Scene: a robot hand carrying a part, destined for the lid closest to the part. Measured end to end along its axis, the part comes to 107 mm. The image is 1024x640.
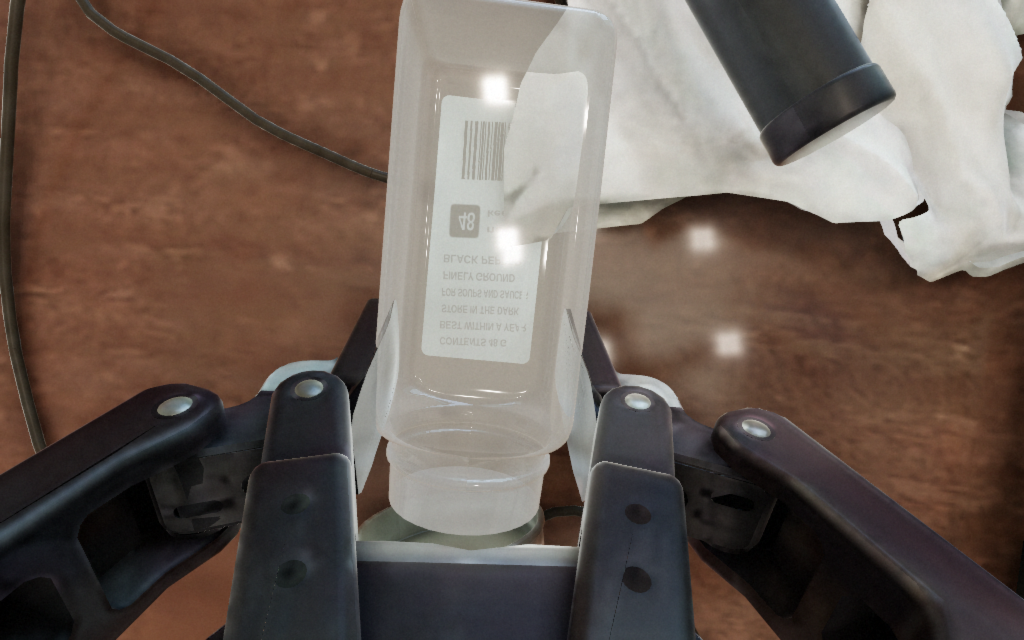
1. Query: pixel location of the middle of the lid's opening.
[450, 522]

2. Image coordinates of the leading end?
[464, 497]

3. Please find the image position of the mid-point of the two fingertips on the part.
[478, 335]

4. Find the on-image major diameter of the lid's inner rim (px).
182 px

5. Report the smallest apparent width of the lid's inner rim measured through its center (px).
65 px

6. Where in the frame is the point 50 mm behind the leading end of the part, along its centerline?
[484, 293]

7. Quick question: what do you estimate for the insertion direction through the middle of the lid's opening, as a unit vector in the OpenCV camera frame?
[0.09, 1.00, 0.00]

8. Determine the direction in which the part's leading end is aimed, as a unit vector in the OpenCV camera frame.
[-0.10, 0.99, 0.11]

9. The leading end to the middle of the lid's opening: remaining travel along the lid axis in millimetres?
5 mm

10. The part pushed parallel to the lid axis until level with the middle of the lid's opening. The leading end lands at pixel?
[466, 516]

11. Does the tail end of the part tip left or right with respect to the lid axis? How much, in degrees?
right, 10 degrees

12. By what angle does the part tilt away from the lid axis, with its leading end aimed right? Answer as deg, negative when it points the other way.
-10

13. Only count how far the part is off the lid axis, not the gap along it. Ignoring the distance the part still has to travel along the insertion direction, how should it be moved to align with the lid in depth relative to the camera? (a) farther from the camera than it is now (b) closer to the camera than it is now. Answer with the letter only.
b

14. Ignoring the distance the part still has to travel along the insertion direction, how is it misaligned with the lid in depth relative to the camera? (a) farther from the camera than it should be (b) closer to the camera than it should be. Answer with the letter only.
a

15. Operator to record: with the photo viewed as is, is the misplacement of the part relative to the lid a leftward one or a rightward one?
Rightward

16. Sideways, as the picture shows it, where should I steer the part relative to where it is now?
Further left

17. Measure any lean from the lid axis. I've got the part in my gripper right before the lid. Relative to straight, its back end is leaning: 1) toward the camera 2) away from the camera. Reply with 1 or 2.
1

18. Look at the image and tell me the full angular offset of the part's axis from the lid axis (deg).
12 degrees
